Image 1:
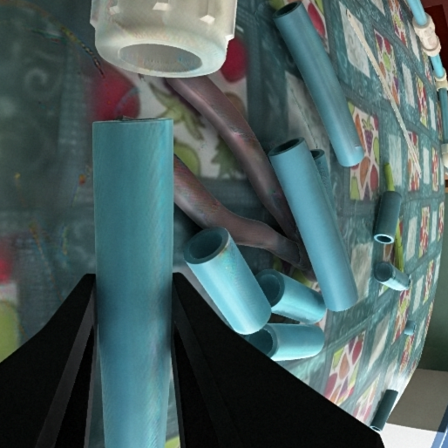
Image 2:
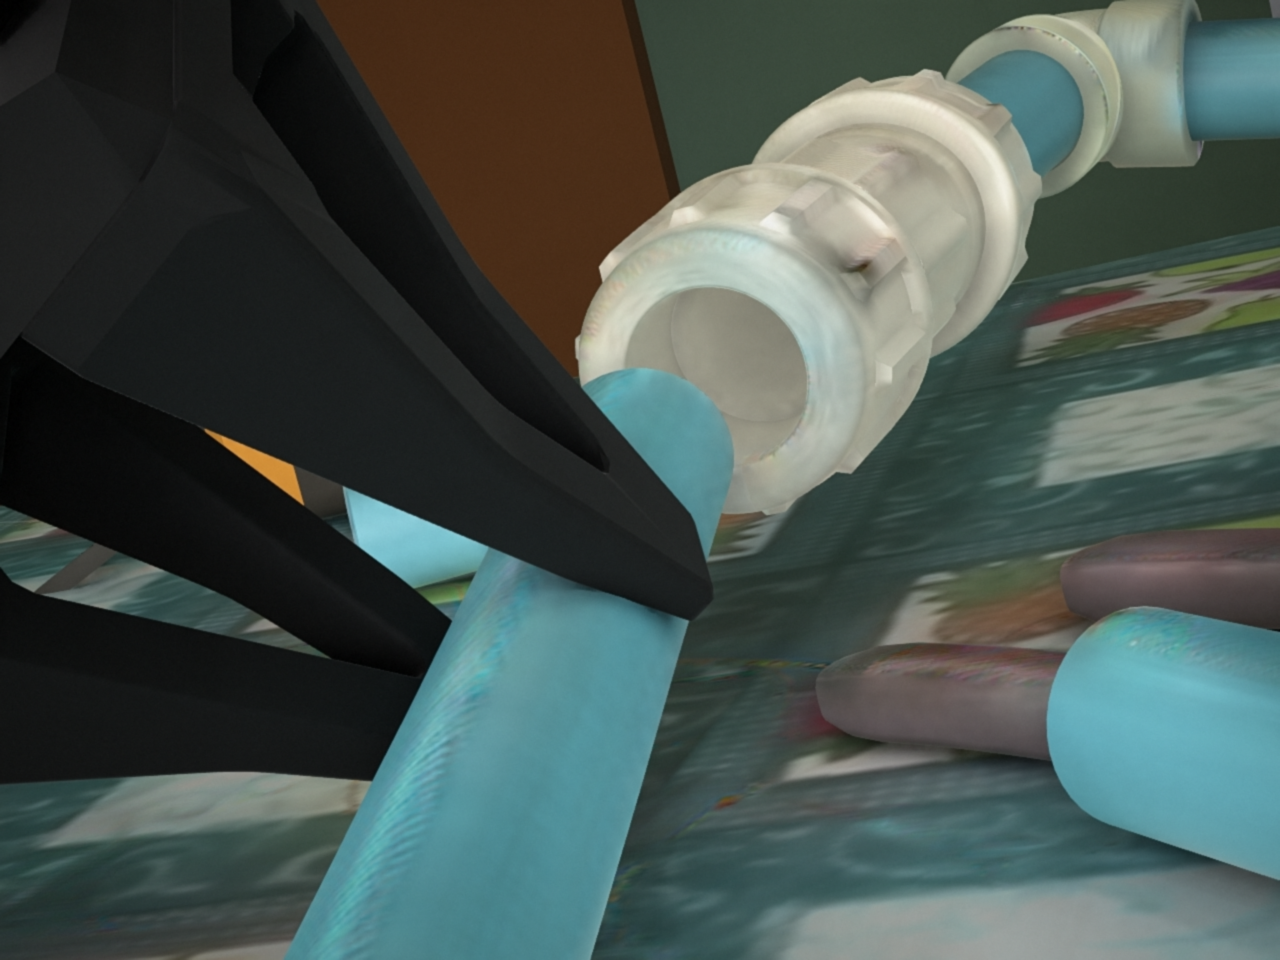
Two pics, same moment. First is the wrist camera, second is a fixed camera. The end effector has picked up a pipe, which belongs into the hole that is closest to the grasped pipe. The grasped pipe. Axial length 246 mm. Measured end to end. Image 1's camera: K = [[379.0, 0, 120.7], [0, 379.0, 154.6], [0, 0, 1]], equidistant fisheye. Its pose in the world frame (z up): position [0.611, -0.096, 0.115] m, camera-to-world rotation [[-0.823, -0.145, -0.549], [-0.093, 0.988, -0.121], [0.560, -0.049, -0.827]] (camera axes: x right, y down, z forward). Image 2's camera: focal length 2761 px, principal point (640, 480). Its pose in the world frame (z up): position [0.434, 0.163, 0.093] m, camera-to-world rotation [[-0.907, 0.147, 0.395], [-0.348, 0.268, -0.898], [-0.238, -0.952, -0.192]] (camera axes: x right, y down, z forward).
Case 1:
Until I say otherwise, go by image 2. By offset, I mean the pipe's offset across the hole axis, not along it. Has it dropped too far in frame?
Yes
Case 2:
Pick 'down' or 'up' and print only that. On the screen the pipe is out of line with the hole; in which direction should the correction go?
up
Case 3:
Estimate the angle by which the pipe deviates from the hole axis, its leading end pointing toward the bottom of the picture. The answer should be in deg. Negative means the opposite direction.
-0.2
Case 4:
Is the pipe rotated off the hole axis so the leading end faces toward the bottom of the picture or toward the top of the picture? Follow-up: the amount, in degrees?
up, 0.2°
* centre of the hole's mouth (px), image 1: (159, 59)
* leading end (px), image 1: (132, 117)
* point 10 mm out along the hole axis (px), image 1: (156, 95)
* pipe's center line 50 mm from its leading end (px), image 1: (134, 297)
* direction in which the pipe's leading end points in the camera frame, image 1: [-0.01, -1.00, -0.08]
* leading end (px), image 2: (641, 454)
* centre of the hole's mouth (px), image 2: (714, 378)
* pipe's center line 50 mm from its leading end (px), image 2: (574, 625)
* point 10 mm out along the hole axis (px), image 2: (687, 403)
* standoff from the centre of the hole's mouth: 16 mm
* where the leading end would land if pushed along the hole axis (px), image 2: (688, 410)
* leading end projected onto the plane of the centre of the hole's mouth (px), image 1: (139, 57)
